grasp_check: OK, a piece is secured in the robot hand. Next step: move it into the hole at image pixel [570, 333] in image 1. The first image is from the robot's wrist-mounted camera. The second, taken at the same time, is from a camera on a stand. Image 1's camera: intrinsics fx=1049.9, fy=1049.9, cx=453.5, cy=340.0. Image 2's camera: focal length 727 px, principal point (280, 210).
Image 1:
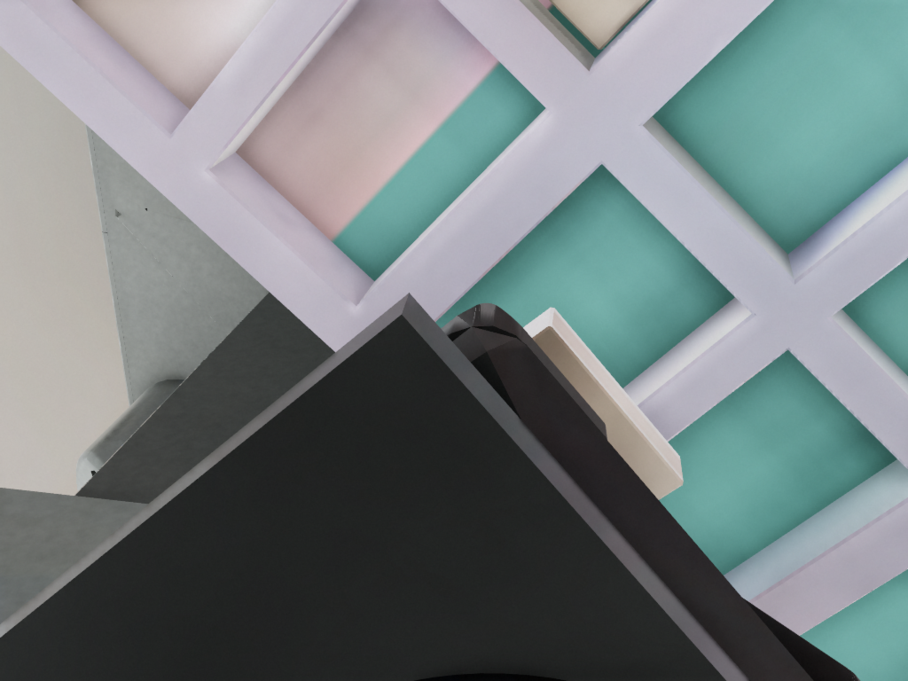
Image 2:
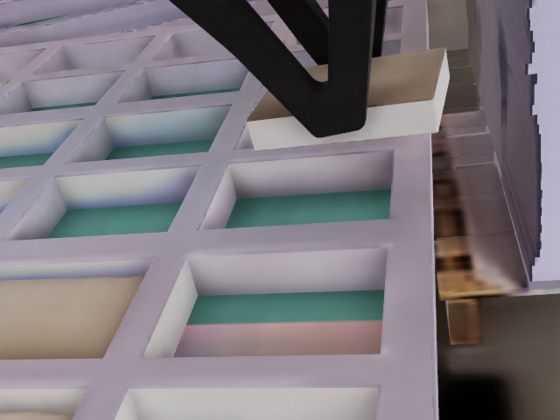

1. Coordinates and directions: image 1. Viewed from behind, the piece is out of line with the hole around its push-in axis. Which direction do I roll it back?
Counterclockwise
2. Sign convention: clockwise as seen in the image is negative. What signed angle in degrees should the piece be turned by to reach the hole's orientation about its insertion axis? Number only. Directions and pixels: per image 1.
6
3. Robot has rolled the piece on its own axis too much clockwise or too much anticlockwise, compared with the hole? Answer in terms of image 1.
clockwise
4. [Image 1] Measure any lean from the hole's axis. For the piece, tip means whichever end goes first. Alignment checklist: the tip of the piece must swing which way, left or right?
right
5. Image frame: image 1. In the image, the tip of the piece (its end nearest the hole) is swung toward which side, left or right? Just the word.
left
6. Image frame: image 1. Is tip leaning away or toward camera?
away
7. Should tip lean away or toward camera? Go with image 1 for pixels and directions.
toward
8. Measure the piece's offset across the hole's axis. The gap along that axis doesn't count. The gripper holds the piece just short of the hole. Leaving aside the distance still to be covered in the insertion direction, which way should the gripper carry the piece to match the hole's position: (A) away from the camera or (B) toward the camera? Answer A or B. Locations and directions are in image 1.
B
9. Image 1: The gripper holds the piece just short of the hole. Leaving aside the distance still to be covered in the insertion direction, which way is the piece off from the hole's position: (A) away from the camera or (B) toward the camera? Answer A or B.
A
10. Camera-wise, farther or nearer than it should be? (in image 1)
Farther
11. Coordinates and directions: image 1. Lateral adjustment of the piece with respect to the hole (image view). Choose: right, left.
Right
